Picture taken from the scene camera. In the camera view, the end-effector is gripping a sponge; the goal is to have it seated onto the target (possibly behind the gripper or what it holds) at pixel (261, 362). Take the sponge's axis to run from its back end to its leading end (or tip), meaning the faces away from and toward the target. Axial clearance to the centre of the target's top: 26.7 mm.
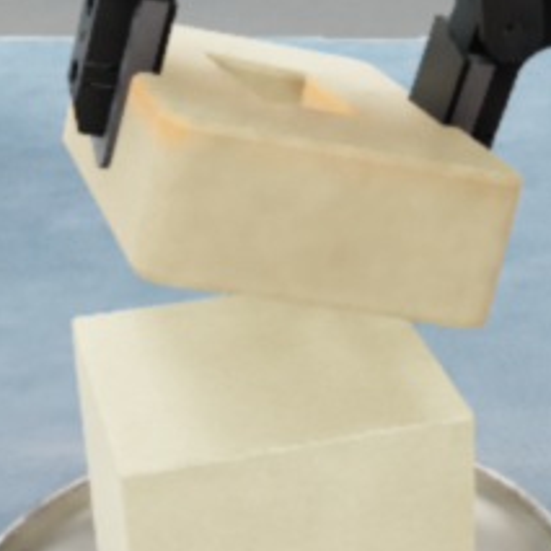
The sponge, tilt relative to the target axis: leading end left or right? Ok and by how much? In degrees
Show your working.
Leading end at (256, 228)
30 mm back along its center line: (287, 85)
If it were straight, that would be at (247, 88)
The difference has a component of 40.0 px right
At about 5.05 px/mm, that's 40.0 / 5.05 = 7.9 mm
Its back end leans asin(7.9 / 30) = 15° that way, so its leading end points left
Answer: 15° left
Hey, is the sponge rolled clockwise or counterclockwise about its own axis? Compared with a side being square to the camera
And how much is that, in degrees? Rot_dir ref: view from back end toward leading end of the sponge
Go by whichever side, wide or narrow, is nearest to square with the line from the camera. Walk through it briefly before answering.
Across its leading end, its midline runs from (93, 204) to (408, 251)
Square to the camera, that would run from (93, 192) to (416, 264)
So it's rolled about 16° counterclockwise
Answer: 16° counterclockwise
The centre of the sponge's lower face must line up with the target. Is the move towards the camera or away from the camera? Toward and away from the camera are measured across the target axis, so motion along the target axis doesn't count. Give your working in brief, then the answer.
Leading end at (256, 228), target at (261, 362)
Gap along the axis ≈ 26.7 mm
Pushed straight on, it lands at (263, 344)
Its miss has a component of 17.3 px away from the camera
Scale that way ≈ 2.19 px/mm
Offset = 17.3 / 2.19 = 7.9 mm
Answer: Towards
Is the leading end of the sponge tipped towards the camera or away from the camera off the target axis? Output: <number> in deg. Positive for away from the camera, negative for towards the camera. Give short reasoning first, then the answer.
If it were straight, the sponge would be seen about 67° from end-on
It's seen about 76° from end-on
Its back end leans 76 - 67 = 9° away from the camera, so its leading end points towards the camera
Answer: -9
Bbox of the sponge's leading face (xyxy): [59, 140, 491, 334]
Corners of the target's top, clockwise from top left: (68, 315), (378, 271), (478, 414), (118, 473)
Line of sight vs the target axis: 62°
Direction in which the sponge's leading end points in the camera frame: [-0.23, 0.93, 0.28]
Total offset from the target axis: 7.9 mm
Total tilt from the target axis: 18°
